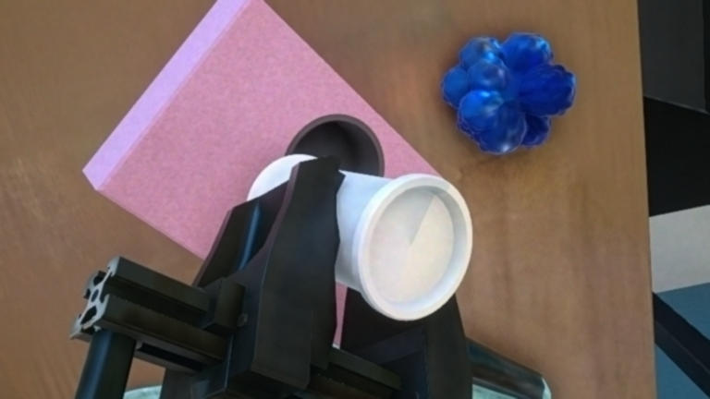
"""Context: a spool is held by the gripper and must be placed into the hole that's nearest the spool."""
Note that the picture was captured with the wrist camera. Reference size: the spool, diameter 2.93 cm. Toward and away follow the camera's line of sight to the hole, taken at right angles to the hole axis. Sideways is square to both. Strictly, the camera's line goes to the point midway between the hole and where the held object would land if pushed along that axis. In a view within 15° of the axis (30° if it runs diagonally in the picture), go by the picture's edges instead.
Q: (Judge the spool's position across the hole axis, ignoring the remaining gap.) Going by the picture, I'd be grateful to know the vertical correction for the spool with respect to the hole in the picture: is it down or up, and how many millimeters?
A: Up, 13.9 mm

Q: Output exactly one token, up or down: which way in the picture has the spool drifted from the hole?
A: down

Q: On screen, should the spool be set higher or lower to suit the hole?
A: higher

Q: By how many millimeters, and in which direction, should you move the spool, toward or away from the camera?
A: 13.2 mm away from the camera

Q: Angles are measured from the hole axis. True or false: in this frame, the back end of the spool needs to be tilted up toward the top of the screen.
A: False

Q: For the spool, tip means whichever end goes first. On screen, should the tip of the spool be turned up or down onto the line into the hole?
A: up

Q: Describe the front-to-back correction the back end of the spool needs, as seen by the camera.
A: Leaning toward the camera
